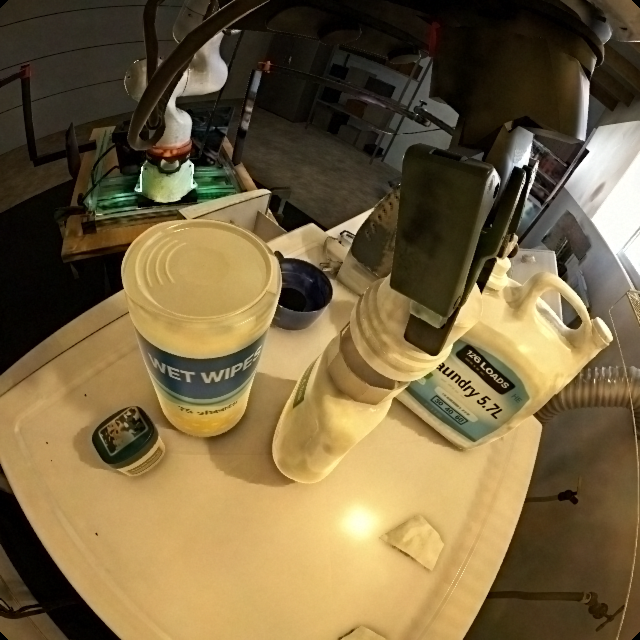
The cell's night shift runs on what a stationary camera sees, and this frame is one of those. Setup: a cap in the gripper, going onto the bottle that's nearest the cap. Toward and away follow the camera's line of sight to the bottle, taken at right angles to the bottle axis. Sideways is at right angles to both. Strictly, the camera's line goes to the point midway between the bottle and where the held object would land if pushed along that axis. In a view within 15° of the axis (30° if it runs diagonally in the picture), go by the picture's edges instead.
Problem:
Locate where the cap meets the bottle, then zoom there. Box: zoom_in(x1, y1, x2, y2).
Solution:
zoom_in(280, 290, 470, 480)
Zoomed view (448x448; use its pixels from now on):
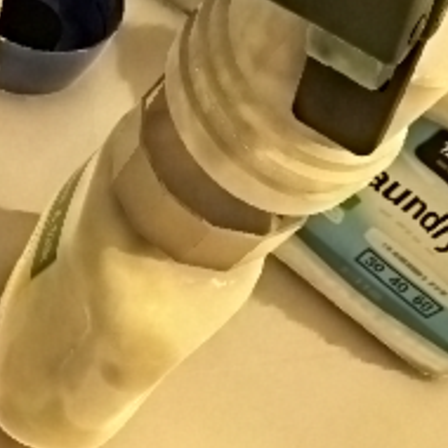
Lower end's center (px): (274, 104)
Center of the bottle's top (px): (236, 144)
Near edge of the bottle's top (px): (180, 207)
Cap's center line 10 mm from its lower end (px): (290, 88)
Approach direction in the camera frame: [-0.31, 0.59, 0.75]
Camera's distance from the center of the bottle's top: 22.7 cm
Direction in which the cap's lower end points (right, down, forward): [-0.30, 0.52, 0.80]
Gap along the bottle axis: 13 mm
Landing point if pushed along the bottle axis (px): (254, 127)
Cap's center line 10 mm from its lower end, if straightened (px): (290, 85)

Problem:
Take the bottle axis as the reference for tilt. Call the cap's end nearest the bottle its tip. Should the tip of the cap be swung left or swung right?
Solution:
It should be swung right.

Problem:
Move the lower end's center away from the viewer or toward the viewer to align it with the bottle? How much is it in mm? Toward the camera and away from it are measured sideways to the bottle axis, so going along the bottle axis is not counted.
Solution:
11 mm toward

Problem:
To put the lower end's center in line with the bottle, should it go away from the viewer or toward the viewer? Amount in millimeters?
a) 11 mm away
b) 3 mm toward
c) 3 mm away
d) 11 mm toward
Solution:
d

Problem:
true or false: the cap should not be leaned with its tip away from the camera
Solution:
true

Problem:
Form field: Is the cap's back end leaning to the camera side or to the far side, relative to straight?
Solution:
The back end leans 4° to the camera side.
